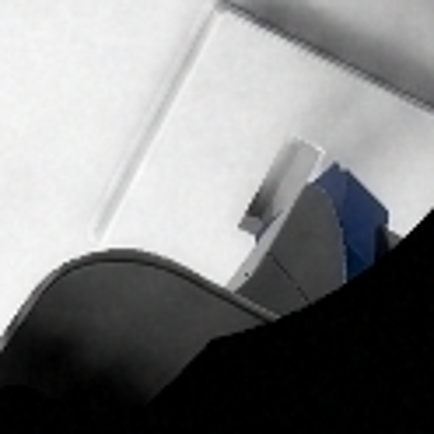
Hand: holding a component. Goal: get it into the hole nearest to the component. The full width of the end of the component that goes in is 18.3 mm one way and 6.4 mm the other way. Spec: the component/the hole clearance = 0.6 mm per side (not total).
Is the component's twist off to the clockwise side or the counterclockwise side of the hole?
clockwise
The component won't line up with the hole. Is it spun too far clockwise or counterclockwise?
It's spun 18° too far clockwise.
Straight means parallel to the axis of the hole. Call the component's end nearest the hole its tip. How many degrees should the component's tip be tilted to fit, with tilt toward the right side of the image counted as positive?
-8°
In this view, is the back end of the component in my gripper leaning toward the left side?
Yes
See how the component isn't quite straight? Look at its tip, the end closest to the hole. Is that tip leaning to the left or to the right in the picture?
Right
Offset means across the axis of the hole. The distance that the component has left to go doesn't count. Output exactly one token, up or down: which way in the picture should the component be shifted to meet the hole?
down
